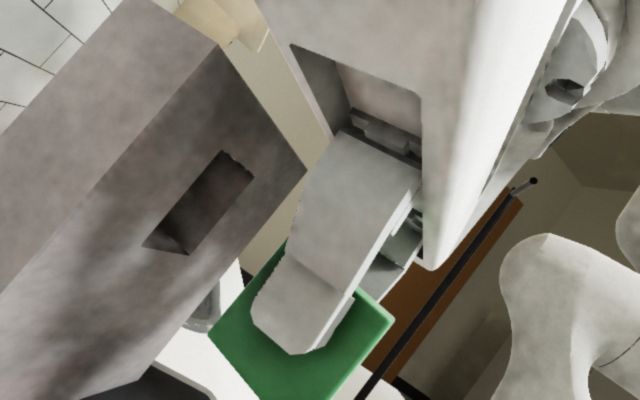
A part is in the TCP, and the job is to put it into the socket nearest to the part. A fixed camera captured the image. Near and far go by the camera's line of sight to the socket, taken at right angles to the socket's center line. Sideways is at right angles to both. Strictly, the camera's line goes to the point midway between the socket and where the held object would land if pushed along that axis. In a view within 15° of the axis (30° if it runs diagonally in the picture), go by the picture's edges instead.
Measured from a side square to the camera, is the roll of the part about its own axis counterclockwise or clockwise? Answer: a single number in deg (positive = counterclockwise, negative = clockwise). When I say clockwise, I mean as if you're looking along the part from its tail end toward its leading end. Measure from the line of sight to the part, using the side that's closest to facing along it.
13

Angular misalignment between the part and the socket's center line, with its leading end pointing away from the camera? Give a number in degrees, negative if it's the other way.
3

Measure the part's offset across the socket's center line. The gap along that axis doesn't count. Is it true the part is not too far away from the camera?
No

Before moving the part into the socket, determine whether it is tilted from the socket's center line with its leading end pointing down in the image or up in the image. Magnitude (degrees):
2 deg up

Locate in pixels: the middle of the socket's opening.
(204, 207)

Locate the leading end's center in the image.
(265, 285)

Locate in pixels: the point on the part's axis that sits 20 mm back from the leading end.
(309, 330)

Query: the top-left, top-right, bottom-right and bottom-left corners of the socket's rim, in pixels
(222, 148), (255, 176), (189, 255), (139, 246)

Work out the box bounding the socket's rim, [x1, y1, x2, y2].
[139, 148, 255, 255]

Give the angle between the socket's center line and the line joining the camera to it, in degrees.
58

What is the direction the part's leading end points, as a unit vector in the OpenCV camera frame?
[-0.72, -0.57, 0.38]

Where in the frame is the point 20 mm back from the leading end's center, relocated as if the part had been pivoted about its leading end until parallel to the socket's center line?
(311, 328)

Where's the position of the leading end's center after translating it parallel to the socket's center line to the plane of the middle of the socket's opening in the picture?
(199, 224)

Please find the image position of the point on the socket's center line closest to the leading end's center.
(273, 268)
